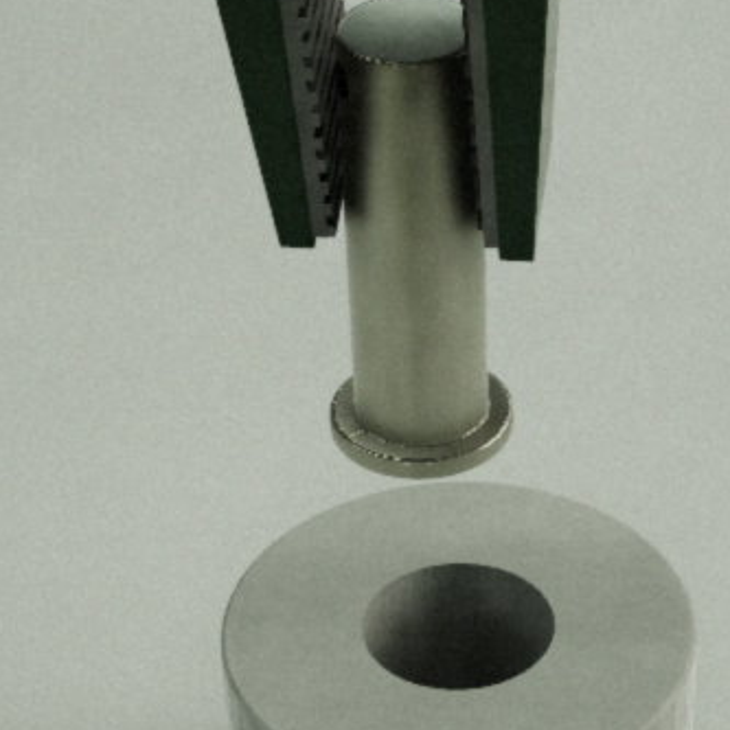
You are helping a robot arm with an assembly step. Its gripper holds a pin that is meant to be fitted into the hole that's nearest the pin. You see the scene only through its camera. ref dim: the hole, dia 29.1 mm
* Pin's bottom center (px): [422, 425]
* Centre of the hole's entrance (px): [458, 624]
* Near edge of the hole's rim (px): [460, 689]
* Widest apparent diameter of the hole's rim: 193 px
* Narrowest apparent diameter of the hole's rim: 125 px
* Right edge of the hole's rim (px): [555, 622]
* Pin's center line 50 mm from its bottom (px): [411, 127]
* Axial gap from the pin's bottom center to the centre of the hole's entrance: 2.97 cm
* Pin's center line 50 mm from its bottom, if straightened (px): [412, 127]
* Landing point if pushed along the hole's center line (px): [427, 580]
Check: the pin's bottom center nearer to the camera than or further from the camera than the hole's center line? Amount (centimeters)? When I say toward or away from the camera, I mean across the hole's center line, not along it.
Further, 1.05 cm
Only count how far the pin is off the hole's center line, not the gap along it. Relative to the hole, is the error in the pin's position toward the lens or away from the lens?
Away from the lens
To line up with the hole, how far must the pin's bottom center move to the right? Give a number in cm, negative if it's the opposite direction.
0.45
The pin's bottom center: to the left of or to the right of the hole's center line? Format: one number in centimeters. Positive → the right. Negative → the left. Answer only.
-0.45
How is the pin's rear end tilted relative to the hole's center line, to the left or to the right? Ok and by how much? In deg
0 deg
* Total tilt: 0 deg
